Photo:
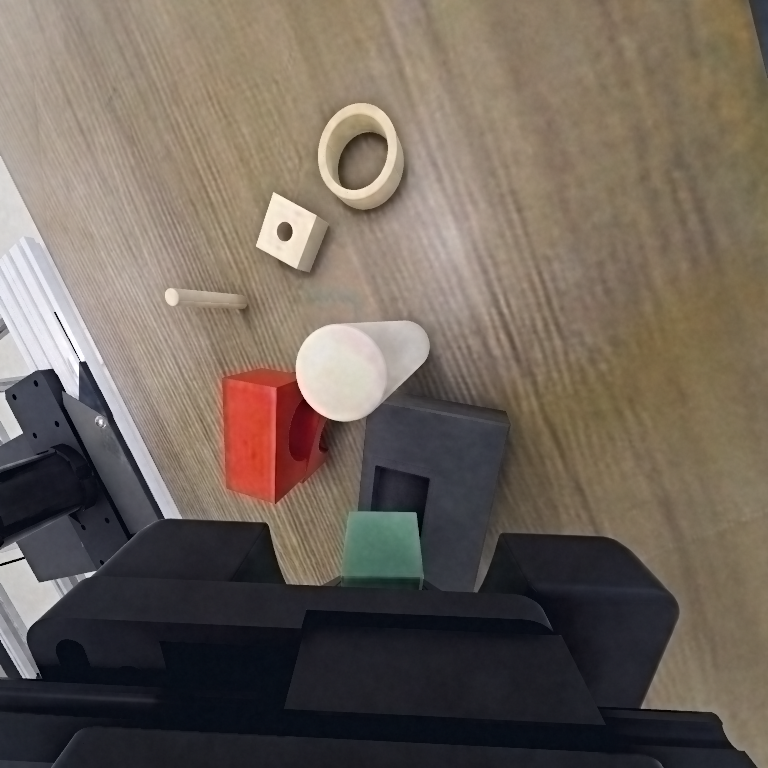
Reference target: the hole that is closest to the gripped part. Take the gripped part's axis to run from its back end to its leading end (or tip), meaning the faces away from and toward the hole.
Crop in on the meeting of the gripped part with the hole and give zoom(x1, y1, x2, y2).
zoom(280, 390, 580, 690)
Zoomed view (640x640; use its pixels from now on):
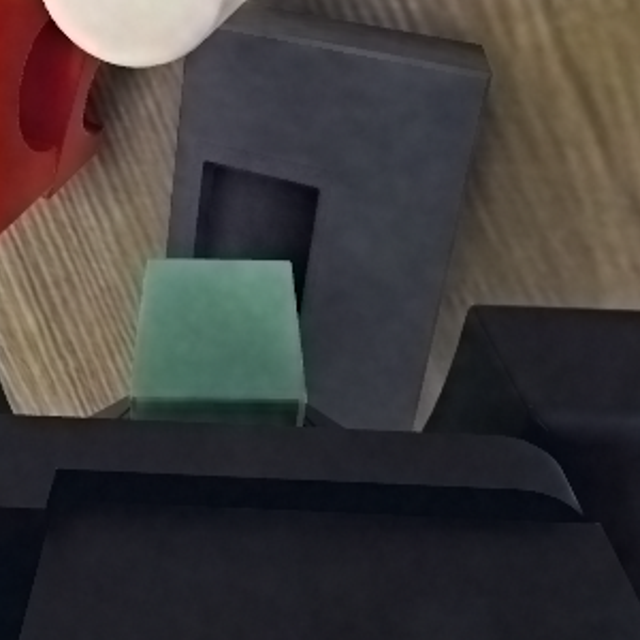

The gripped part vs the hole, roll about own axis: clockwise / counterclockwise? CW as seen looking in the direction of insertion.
counterclockwise

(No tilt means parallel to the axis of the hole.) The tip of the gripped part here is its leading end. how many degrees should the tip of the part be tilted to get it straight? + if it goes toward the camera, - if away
-9°

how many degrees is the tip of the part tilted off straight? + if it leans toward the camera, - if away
+9°

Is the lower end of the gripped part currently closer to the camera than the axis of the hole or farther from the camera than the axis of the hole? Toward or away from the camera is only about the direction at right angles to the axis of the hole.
closer

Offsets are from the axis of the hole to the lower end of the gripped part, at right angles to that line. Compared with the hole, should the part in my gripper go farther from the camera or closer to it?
It should go farther from the camera.

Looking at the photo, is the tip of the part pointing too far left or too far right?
It's pointing too far left.

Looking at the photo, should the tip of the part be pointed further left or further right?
It should be pointed further right.

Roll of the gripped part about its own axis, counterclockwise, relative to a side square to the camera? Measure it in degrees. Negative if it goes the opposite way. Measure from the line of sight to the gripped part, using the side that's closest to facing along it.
-1

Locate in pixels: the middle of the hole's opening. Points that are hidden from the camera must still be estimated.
(246, 276)

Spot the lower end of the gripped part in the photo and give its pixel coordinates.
(216, 351)

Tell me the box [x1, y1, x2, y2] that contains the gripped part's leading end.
[146, 255, 291, 430]

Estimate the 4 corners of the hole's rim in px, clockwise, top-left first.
(203, 159), (320, 188), (288, 387), (182, 353)

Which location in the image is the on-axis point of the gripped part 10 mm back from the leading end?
(215, 396)

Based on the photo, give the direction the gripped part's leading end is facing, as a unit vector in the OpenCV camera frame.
[0.00, -0.45, 0.89]

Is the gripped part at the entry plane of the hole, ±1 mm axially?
no

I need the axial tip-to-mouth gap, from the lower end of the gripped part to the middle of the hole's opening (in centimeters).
2.89 cm

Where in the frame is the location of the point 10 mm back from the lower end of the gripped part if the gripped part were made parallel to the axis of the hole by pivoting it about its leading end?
(202, 386)

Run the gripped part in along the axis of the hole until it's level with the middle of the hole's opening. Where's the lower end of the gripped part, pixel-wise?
(246, 271)
